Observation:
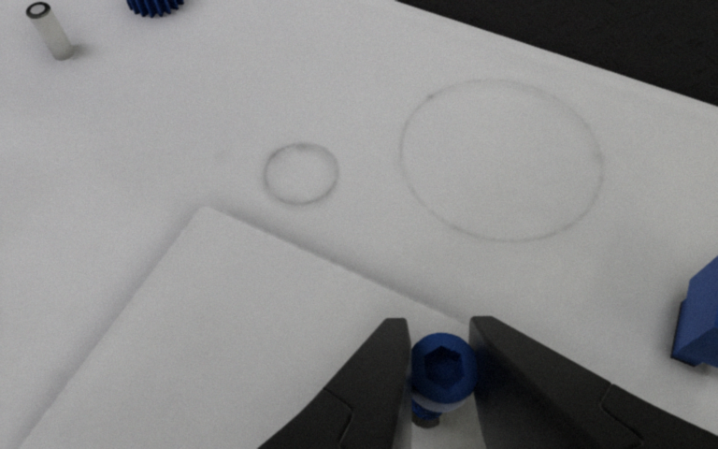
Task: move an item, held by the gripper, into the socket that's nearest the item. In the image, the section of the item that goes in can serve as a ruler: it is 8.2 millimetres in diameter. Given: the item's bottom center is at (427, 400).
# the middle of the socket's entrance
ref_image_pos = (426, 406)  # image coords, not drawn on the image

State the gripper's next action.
Shift the item 0.7 mm down in the image. Then guide it straight in.
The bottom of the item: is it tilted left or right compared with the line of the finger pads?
Left
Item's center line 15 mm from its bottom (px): (435, 384)
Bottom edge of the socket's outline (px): (427, 428)
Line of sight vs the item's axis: 14 deg
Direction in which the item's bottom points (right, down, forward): [0.00, 0.48, 0.87]
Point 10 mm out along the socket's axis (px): (430, 396)
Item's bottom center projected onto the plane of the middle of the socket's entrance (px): (426, 403)
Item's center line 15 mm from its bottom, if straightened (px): (434, 382)
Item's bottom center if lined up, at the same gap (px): (427, 404)
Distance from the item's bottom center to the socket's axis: 0.7 mm
